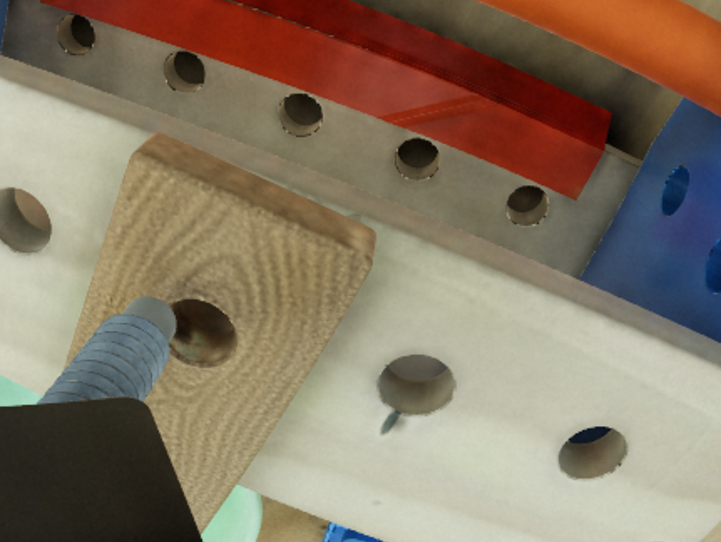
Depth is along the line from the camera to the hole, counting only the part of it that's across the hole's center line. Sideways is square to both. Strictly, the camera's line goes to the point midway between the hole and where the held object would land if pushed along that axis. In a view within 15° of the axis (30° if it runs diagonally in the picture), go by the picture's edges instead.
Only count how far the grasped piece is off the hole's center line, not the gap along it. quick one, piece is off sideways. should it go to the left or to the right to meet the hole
to the right
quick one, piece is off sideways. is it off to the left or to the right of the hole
to the left
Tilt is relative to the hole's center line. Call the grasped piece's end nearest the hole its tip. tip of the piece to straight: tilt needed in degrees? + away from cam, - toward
-3°
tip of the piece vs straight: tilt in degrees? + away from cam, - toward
+3°
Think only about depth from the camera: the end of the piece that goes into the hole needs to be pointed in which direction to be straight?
Toward the camera
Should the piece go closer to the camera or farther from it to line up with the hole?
Farther
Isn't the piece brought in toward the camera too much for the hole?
Yes
